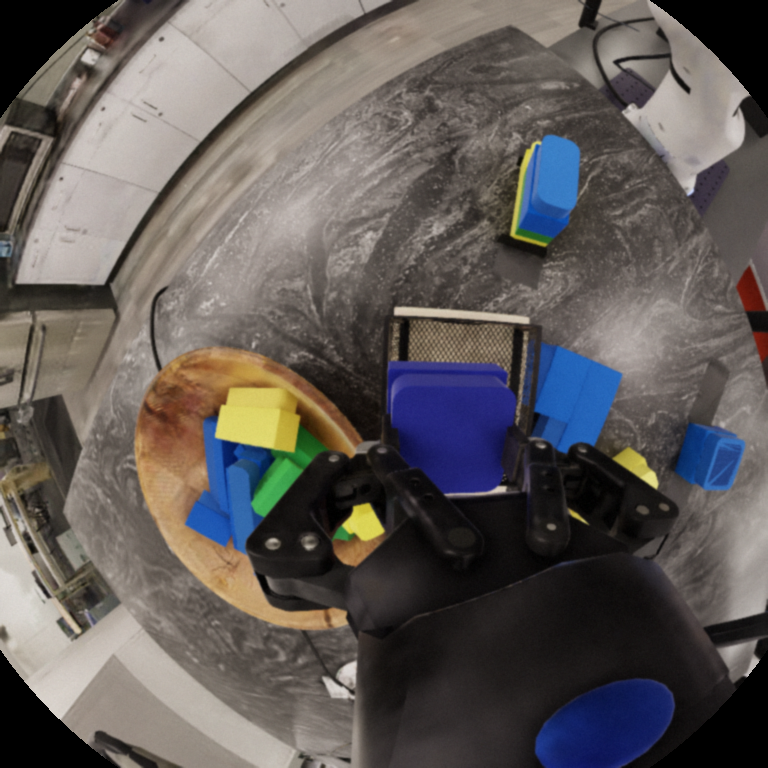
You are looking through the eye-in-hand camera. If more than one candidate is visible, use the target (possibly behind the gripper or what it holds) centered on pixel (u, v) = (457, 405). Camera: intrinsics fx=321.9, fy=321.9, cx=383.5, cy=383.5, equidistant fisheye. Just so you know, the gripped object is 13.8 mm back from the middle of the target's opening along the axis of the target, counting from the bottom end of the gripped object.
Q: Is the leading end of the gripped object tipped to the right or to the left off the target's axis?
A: Left

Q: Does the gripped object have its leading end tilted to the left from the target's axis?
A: Yes

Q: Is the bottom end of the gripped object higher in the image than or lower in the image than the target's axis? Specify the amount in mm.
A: 2.8 mm lower

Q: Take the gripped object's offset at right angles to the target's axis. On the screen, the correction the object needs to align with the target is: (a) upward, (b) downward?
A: (a) upward

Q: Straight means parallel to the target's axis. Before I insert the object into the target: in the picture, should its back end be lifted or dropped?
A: Lifted

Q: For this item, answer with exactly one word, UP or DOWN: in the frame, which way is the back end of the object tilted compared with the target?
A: DOWN

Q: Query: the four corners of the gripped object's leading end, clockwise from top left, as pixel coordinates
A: [388, 360], [497, 363], [484, 458], [386, 459]

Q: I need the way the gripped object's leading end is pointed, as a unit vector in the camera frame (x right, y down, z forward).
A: [0.01, -0.31, 0.95]

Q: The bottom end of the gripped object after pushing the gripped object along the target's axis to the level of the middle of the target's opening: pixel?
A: [441, 408]
